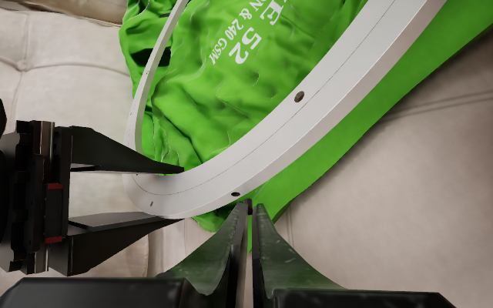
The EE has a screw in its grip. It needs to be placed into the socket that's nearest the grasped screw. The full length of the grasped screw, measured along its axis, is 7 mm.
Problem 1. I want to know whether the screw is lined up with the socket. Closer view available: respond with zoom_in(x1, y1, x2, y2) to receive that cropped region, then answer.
zoom_in(190, 160, 290, 260)
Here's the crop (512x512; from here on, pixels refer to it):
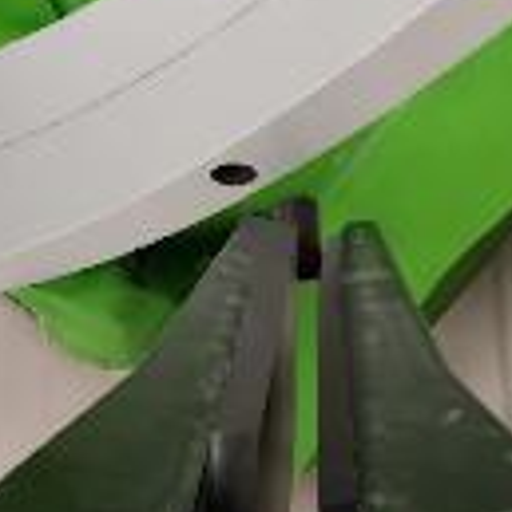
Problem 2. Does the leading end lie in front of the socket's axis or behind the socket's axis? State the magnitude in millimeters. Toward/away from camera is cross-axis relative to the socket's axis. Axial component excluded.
3 mm behind
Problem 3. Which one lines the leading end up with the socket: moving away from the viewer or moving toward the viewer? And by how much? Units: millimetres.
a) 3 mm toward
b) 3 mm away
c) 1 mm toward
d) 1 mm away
a
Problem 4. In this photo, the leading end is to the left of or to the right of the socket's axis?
right
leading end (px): [297, 207]
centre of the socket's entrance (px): [233, 174]
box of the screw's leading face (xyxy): [275, 195, 319, 219]
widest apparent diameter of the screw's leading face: 44 px
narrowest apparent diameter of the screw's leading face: 24 px
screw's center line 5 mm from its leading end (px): [299, 252]
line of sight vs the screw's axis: 57 degrees
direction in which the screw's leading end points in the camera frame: [-0.02, -0.75, 0.67]
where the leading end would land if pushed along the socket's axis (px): [297, 190]
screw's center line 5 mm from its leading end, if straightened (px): [298, 255]
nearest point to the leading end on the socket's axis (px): [233, 191]
